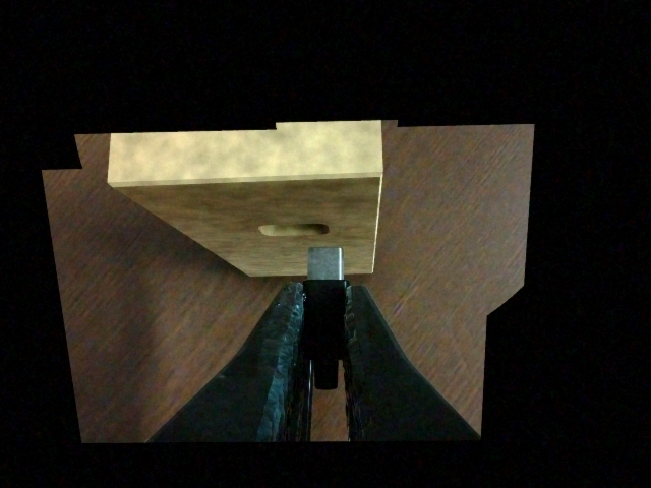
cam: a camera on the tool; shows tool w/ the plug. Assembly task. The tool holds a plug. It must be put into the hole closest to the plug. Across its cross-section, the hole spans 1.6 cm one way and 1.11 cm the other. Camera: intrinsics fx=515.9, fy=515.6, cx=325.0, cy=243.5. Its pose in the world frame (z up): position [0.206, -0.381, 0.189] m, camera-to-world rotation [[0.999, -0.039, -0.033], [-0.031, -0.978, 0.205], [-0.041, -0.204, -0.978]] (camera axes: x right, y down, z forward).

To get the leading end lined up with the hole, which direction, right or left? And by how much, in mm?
left, 7.0 mm
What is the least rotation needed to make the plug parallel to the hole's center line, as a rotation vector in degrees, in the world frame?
[-4, 0, 1]
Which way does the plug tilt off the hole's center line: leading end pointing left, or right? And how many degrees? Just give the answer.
0°
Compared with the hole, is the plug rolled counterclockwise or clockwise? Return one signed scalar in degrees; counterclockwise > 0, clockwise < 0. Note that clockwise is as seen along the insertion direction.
-7
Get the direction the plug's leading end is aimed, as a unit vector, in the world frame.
[0.03, 1.00, 0.07]
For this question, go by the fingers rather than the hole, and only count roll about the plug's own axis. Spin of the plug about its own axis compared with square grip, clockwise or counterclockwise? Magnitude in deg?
clockwise, 4°
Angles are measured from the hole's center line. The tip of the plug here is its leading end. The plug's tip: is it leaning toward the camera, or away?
toward
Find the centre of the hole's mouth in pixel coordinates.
(294, 229)
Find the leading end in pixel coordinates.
(325, 247)
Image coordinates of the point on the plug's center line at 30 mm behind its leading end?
(326, 381)
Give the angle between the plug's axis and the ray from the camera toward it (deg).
83°
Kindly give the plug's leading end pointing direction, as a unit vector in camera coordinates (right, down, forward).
[-0.01, -0.99, 0.13]
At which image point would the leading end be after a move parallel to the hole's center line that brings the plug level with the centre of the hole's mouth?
(325, 229)
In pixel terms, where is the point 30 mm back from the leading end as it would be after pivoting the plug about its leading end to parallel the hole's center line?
(327, 382)
